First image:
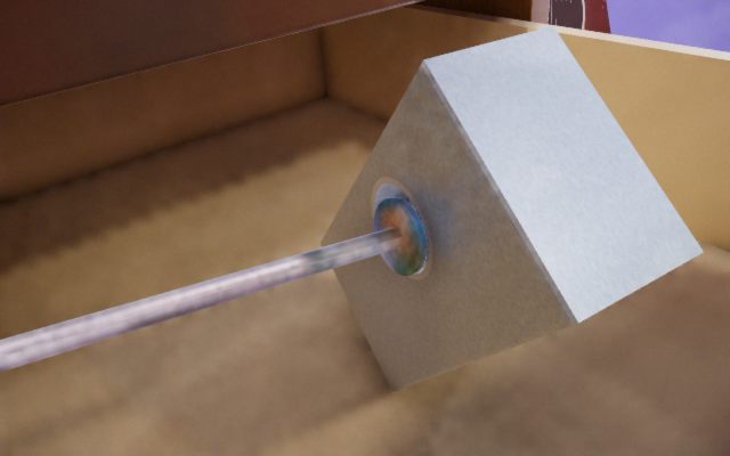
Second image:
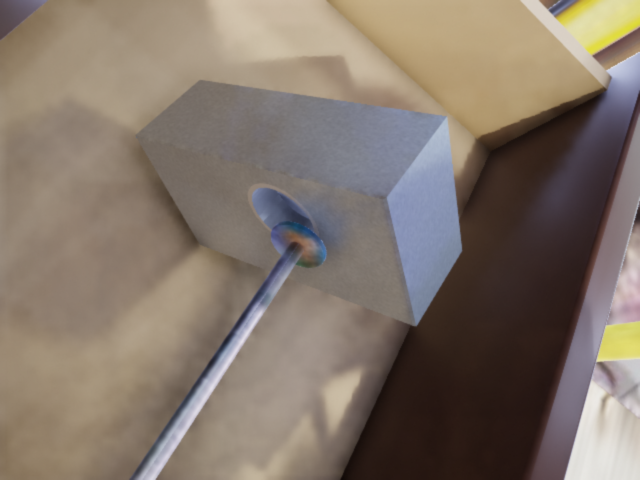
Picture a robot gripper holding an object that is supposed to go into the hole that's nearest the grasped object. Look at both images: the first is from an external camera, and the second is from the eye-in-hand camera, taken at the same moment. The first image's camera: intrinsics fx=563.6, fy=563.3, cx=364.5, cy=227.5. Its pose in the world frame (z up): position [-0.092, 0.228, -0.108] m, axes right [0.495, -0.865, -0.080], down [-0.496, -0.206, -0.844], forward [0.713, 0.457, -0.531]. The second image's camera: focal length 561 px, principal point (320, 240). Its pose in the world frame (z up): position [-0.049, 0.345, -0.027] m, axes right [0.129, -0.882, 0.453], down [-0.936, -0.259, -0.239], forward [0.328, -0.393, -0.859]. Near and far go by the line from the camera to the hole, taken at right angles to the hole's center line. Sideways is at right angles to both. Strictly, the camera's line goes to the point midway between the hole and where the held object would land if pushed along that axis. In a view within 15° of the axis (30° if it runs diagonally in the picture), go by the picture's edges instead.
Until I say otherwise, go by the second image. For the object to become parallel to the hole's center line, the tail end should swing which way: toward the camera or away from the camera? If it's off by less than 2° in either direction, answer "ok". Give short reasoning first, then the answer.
If it were straight, the object would be seen about 63° from end-on
It's seen about 56° from end-on
Its tail end leans 63 - 56 = 7° toward the camera, so its leading end points away from the camera
=> Away
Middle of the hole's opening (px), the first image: (399, 229)
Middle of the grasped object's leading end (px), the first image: (402, 235)
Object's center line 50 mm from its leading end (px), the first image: (193, 298)
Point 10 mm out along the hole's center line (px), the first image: (366, 242)
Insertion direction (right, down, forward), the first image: [0.85, -0.33, 0.40]
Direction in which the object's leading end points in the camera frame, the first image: [0.83, -0.23, 0.51]
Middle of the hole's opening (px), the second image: (282, 216)
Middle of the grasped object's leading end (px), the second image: (299, 243)
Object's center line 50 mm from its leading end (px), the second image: (211, 375)
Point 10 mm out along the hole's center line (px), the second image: (264, 238)
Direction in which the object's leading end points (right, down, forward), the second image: [0.44, -0.68, 0.58]
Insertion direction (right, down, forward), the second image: [0.54, -0.69, 0.48]
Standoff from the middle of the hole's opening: 4.9 mm
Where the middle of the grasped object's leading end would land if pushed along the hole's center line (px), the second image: (308, 232)
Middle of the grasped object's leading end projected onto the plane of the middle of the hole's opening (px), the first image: (419, 228)

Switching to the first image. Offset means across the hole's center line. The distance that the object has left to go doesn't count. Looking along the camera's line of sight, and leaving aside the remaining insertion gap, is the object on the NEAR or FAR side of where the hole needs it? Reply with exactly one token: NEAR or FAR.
NEAR

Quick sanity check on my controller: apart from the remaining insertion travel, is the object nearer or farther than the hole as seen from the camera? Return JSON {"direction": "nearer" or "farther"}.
{"direction": "nearer"}
